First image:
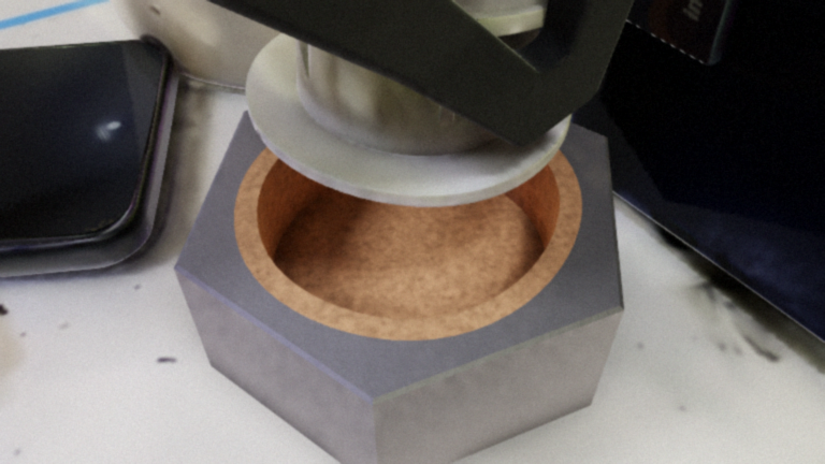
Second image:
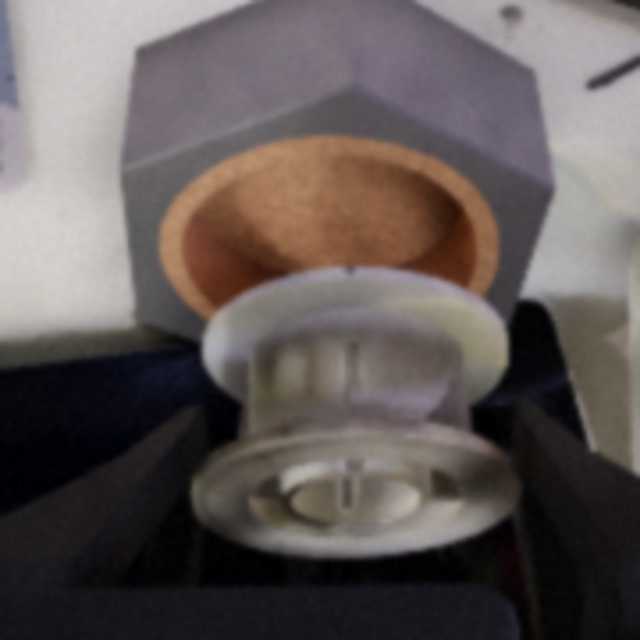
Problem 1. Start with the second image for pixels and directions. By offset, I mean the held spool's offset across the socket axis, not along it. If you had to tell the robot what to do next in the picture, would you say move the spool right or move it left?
I'd say move it left.
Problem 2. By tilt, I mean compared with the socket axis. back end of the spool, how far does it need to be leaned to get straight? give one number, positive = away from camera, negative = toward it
-4.9°
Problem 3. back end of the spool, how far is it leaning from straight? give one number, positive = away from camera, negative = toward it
+4.9°
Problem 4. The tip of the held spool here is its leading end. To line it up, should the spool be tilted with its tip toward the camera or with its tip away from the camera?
Tilt it 4.9° with its tip away from the camera.
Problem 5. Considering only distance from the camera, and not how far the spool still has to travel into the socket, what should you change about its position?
Move it closer to the camera
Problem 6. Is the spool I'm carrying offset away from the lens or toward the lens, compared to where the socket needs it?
It's offset away from the lens.
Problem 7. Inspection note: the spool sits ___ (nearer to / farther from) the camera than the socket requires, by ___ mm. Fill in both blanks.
Farther from, 3.1 mm
